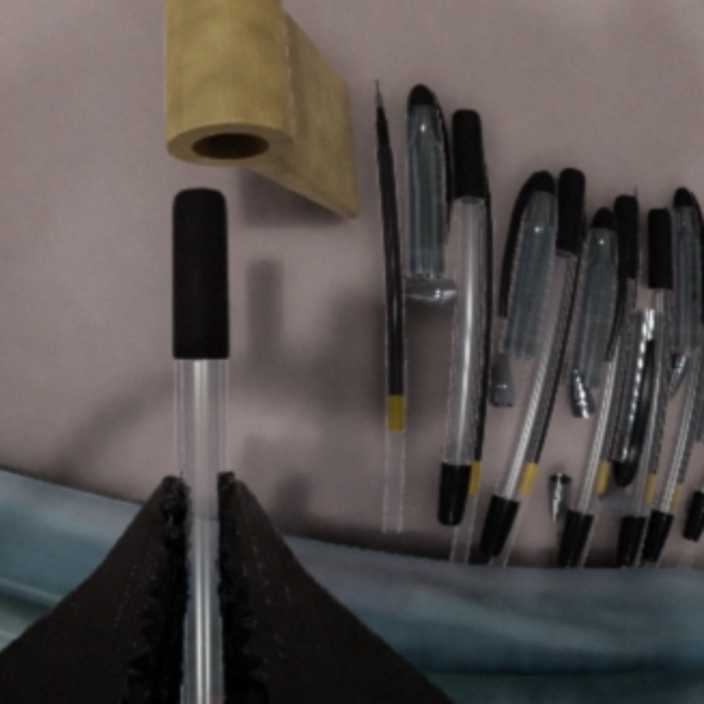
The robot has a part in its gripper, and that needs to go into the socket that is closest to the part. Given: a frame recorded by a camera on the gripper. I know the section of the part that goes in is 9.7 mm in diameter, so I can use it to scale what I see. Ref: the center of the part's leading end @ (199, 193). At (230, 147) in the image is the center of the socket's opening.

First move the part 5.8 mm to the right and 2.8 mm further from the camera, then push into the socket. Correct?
Yes. It's already straight, so go ahead.
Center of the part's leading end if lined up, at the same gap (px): (232, 196)
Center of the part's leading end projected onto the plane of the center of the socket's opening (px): (197, 142)
